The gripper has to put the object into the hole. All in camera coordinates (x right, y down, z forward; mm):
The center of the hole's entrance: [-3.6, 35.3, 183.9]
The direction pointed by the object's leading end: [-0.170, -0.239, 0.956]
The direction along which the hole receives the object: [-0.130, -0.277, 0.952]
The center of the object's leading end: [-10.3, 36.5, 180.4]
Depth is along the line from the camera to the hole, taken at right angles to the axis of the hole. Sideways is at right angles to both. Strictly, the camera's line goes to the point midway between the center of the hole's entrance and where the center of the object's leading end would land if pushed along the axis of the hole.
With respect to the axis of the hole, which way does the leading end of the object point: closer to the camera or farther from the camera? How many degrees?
Farther, 2°
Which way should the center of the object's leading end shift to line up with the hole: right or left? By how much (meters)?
Right, 0.0070 m
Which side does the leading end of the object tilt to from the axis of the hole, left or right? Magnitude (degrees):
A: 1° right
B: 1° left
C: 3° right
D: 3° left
D
